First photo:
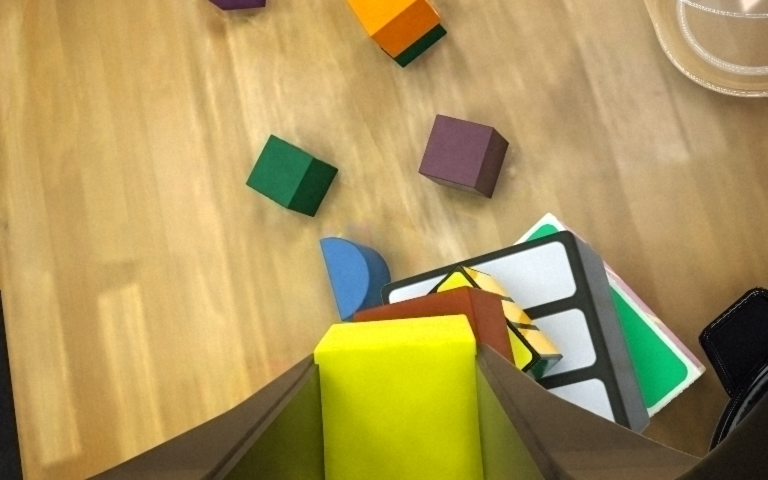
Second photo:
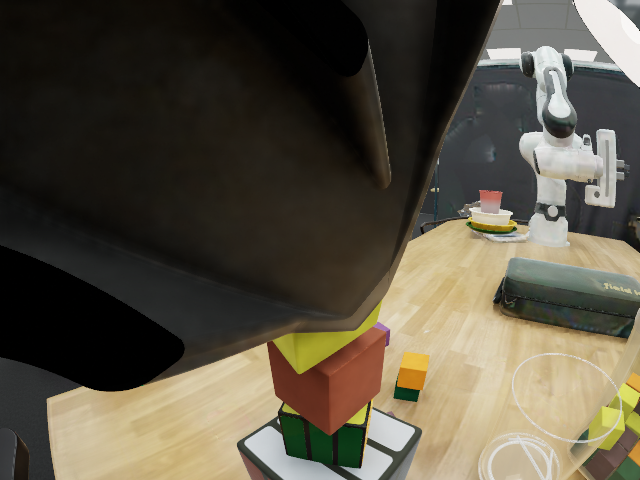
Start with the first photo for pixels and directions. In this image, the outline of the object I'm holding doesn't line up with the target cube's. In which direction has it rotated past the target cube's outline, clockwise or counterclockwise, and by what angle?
Clockwise, 9.2°.
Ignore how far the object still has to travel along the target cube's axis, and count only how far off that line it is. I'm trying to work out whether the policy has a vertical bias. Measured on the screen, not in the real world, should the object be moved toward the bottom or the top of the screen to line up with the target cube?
Top
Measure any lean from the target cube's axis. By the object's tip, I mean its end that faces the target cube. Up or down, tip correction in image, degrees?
Down 12.3°
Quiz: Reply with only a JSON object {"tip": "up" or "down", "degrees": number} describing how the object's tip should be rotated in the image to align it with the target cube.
{"tip": "down", "degrees": 12.3}
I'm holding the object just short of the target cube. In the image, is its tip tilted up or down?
Up
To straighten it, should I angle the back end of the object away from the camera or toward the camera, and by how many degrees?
Away from the camera, 19.4 degrees
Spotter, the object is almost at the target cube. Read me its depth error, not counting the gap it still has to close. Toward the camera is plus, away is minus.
-0.9 mm
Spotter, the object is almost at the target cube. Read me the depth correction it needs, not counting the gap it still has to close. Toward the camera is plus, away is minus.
+0.9 mm
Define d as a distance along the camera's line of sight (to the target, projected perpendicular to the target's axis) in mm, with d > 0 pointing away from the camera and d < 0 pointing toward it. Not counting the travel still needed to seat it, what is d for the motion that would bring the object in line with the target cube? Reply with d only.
-0.9
